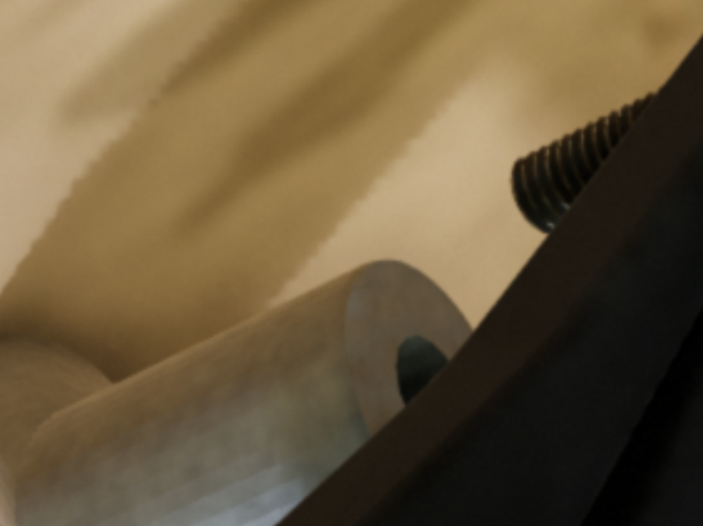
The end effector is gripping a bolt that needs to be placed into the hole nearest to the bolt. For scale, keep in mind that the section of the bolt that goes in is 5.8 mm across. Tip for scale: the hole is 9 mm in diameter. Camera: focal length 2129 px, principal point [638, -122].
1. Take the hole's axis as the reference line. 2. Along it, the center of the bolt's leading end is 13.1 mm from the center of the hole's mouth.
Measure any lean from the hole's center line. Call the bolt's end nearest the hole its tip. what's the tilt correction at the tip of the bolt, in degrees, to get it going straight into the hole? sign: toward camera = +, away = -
+3.9°
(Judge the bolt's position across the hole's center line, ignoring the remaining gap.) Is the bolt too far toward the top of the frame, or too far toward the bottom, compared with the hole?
Too far toward the top
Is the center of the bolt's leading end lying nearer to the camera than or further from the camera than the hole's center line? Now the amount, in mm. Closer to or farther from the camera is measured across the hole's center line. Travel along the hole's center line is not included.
further, 0.1 mm
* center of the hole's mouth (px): [434, 395]
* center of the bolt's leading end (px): [532, 198]
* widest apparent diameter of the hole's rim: 130 px
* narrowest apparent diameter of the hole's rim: 60 px
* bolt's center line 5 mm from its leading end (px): [590, 169]
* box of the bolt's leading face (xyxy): [507, 159, 556, 237]
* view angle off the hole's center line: 62.2°
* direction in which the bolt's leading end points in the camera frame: [-0.82, 0.45, 0.35]
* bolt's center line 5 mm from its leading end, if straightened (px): [592, 169]
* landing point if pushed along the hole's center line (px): [380, 271]
